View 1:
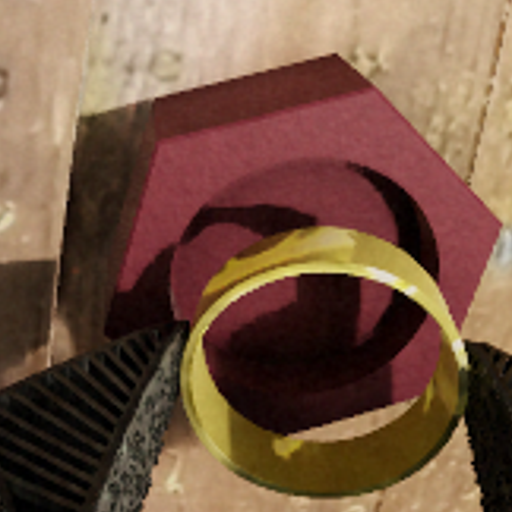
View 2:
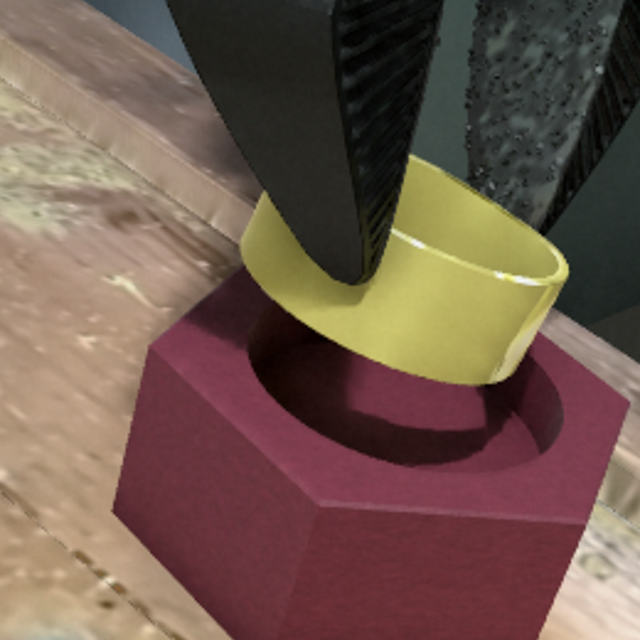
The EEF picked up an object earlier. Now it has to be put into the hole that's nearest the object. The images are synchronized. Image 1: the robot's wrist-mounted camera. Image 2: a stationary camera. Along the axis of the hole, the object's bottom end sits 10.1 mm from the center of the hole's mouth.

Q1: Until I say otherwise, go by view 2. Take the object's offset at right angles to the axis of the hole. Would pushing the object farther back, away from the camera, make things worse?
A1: Yes
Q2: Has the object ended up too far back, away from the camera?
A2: Yes
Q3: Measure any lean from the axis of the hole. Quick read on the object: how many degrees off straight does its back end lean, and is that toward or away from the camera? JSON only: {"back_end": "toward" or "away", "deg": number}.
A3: {"back_end": "away", "deg": 7.7}
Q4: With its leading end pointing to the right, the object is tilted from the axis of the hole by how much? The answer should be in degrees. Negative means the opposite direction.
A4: -8.9
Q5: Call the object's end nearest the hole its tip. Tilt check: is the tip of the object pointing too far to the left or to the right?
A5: left
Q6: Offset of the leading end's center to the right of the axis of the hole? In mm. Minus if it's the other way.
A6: -8.4
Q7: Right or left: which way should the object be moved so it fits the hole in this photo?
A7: right
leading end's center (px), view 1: (322, 343)
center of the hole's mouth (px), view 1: (308, 284)
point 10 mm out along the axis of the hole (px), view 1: (318, 306)
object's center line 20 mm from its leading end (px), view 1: (324, 390)
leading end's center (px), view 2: (382, 304)
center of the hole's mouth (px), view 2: (411, 373)
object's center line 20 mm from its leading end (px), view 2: (433, 205)
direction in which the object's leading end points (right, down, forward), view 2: [-0.49, 0.82, 0.30]
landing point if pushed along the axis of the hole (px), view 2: (367, 352)
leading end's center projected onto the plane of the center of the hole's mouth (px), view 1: (312, 319)
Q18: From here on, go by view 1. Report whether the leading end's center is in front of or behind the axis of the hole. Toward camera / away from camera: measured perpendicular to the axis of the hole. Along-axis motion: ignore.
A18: behind
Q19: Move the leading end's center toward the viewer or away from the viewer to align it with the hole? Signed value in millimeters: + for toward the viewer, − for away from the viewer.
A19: 8.5
